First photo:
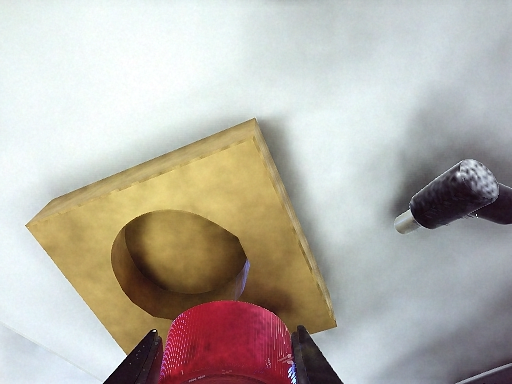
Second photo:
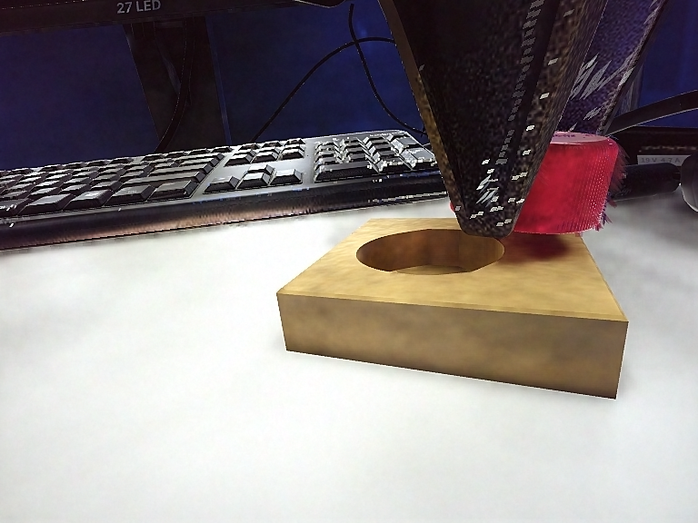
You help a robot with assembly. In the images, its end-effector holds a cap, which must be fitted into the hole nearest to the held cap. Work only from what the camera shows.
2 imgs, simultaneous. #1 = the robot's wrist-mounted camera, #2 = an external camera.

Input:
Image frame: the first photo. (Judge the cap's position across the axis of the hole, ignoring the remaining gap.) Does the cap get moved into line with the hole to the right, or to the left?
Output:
left
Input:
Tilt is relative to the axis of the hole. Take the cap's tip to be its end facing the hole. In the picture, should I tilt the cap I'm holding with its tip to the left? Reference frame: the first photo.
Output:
No
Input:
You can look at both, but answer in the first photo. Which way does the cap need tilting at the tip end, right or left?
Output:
Right
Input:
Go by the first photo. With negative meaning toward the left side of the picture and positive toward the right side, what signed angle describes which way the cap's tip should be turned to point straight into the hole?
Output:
+2.2°
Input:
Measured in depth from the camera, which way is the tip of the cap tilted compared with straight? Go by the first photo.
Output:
Toward the camera
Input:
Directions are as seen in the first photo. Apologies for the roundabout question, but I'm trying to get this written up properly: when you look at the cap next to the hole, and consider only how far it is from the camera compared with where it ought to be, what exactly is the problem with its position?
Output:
It's too far from the camera
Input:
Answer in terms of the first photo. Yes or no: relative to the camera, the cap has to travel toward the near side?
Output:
Yes
